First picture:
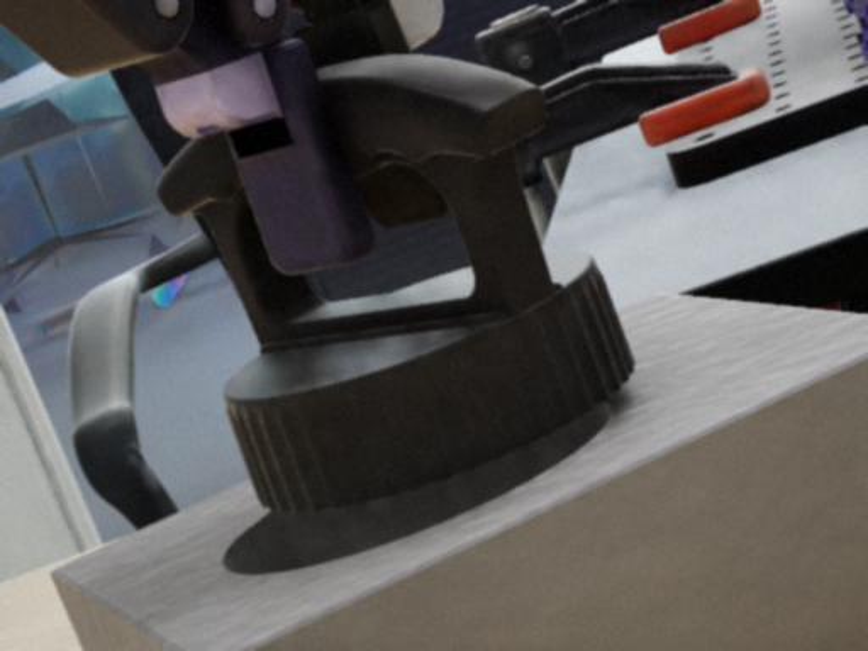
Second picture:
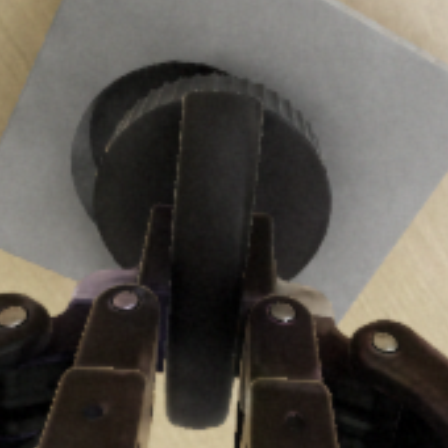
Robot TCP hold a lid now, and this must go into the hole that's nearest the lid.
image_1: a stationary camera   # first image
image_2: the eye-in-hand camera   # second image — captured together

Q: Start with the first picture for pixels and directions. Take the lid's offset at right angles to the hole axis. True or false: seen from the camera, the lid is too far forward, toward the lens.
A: False
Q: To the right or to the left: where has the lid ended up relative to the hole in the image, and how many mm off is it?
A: To the right, 8 mm
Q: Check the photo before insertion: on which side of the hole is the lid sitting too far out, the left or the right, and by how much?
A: The right, 8 mm
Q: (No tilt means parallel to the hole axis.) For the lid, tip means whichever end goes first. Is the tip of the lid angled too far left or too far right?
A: Too far left
